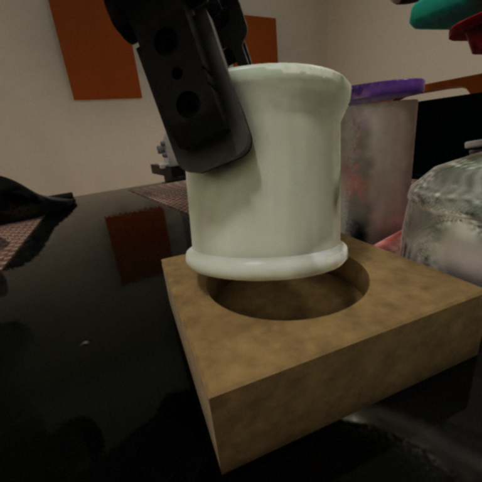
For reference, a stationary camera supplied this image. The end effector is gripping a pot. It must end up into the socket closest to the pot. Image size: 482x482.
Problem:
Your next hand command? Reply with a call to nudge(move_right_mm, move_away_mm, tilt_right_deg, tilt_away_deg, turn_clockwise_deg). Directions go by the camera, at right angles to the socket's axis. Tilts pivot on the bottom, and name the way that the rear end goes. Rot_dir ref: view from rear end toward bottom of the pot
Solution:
nudge(7.4, -0.6, -2, -10, 0)
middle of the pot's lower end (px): [265, 257]
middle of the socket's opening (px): [284, 273]
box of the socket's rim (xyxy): [206, 245, 369, 320]
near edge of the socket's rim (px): [290, 320]
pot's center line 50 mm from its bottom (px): [260, 130]
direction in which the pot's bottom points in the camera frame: [0.05, 0.98, 0.17]
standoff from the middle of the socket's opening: 7.4 mm
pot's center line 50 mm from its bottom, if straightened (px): [255, 128]
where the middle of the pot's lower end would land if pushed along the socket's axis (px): [266, 274]
